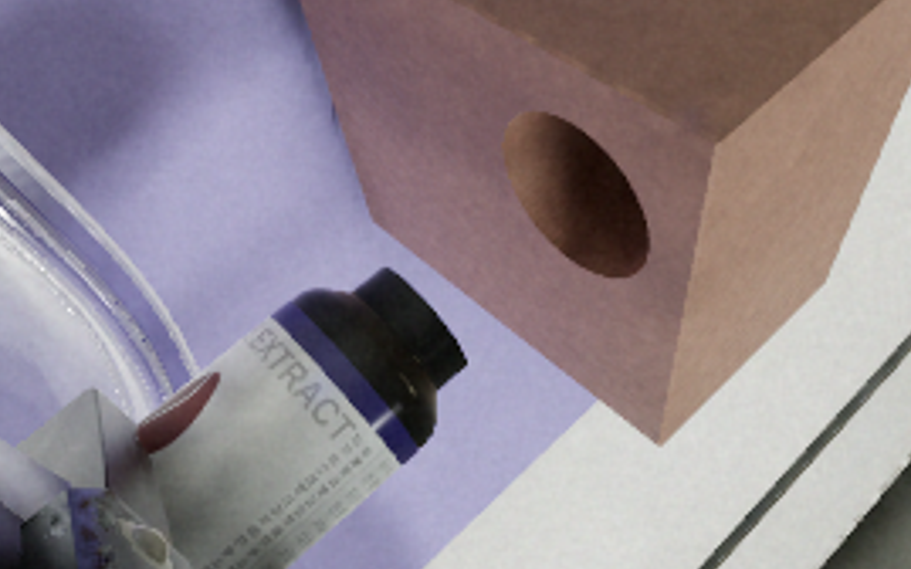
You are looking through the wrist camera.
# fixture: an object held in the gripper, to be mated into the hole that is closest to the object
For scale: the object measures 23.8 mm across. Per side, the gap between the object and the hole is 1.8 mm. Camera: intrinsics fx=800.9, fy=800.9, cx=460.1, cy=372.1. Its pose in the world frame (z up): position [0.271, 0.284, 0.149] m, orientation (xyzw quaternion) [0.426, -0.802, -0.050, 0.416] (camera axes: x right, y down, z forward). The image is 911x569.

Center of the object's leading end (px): (423, 317)
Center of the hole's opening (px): (572, 199)
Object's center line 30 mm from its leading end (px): (231, 481)
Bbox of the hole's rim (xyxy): [502, 111, 648, 278]
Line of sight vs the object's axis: 79 degrees
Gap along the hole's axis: 29 mm
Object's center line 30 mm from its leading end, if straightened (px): (227, 480)
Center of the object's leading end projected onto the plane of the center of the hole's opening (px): (584, 183)
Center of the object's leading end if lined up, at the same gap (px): (417, 328)
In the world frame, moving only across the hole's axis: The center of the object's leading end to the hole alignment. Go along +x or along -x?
-x
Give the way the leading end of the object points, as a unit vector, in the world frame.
[0.08, -0.99, 0.07]
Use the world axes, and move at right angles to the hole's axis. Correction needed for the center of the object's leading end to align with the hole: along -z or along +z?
-z
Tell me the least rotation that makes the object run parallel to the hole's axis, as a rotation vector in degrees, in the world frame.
[4, 0, -5]
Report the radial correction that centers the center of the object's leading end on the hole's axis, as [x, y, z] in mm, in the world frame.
[-4.0, 0.0, -3.4]
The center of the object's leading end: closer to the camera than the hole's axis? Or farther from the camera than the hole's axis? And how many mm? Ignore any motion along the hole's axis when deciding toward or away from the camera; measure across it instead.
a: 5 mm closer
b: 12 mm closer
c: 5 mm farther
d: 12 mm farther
a
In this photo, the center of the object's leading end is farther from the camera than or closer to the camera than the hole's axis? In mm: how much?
Closer, 5 mm
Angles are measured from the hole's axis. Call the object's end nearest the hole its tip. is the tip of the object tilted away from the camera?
no
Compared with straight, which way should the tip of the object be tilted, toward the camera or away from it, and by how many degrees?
Away from the camera, 6°
